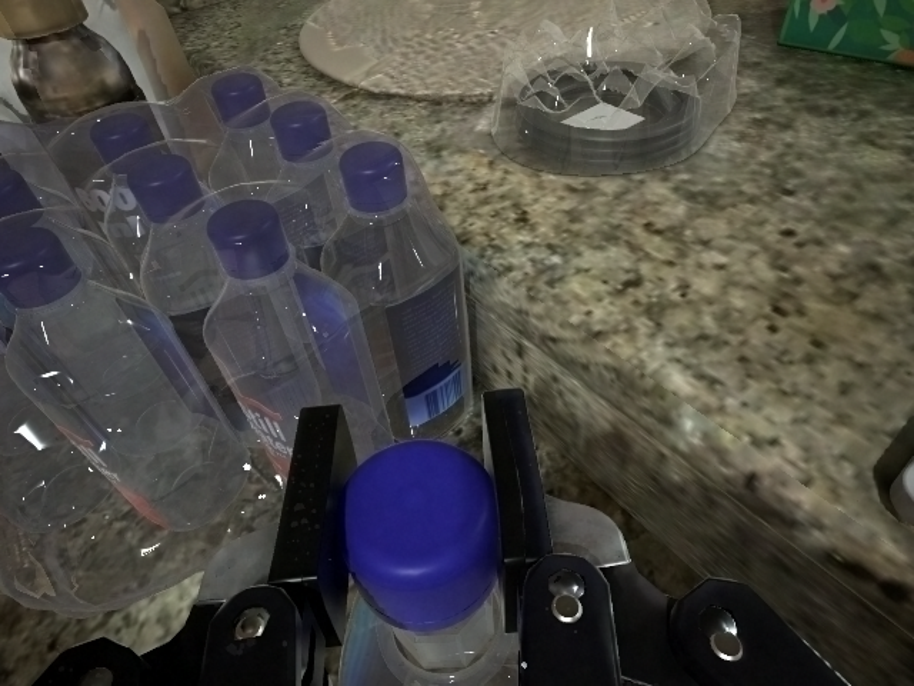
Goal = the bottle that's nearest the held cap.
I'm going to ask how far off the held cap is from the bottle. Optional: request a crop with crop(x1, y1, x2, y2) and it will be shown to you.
crop(310, 396, 600, 686)
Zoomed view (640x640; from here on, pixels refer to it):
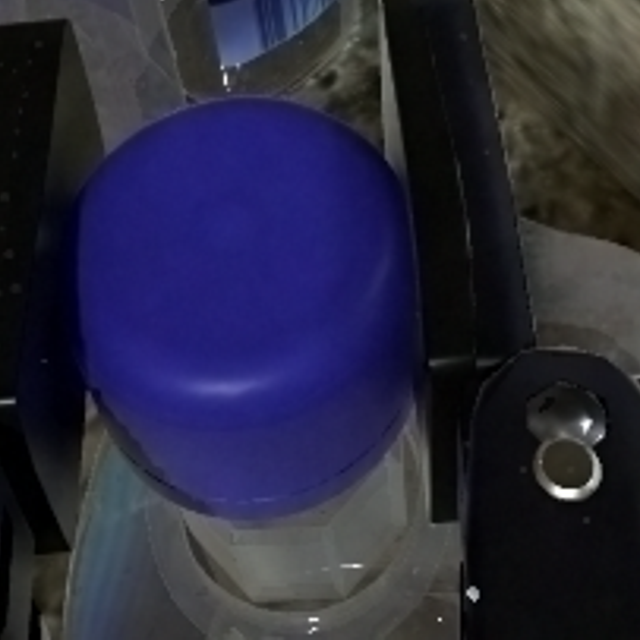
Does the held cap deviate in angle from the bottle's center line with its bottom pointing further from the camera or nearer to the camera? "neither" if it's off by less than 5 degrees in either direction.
neither
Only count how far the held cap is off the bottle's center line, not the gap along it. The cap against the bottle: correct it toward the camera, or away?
toward the camera
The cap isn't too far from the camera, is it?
Yes, it is.
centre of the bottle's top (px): (281,417)
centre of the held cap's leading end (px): (259,351)
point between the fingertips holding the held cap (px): (236,81)
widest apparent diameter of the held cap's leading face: 333 px
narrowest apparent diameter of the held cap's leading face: 305 px
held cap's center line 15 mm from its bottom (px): (238,262)
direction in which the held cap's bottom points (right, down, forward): [0.08, 0.73, 0.68]
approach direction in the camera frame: [0.07, 0.69, 0.72]
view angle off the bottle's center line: 22 degrees
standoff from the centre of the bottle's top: 12 mm
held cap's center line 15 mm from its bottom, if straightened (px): (239,272)
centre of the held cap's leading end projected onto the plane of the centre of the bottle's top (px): (272,403)
